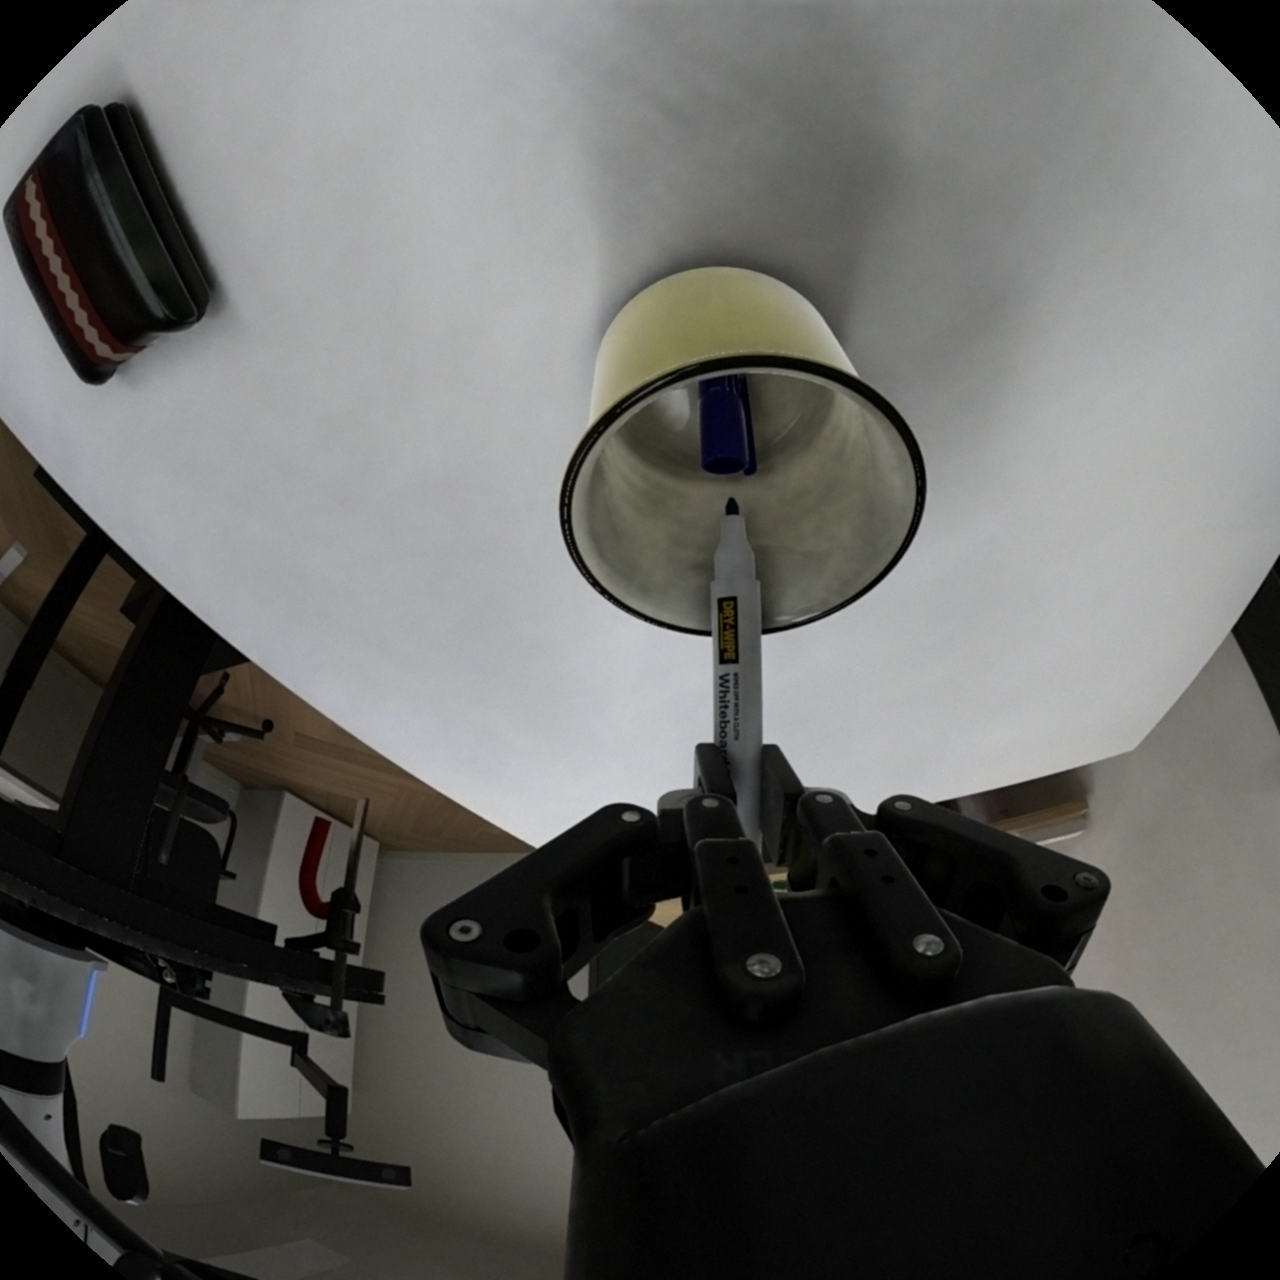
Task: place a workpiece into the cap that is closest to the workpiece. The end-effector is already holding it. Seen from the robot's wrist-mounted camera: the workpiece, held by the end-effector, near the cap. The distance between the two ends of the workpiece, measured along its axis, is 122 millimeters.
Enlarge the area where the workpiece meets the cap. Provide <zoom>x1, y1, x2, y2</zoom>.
<zoom>630, 440, 790, 600</zoom>
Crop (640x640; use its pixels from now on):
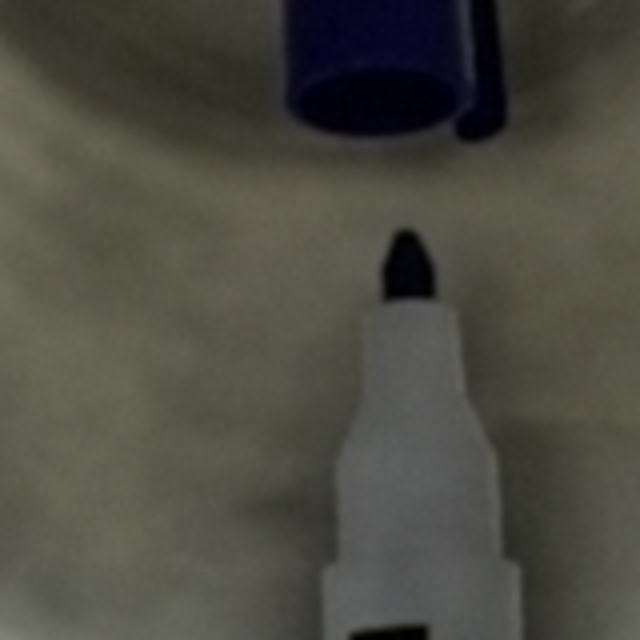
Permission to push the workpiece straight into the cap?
Yes. It's lined up and straight, so guide it straight in.
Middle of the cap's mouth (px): (378, 102)
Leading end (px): (405, 228)
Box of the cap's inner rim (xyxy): [297, 67, 459, 134]
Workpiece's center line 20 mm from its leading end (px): (417, 466)
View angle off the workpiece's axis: 68°
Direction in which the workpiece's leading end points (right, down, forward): [0.00, -0.99, 0.13]
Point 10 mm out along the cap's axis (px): (385, 215)
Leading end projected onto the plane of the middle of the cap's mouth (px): (398, 109)
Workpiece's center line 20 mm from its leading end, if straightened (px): (418, 466)
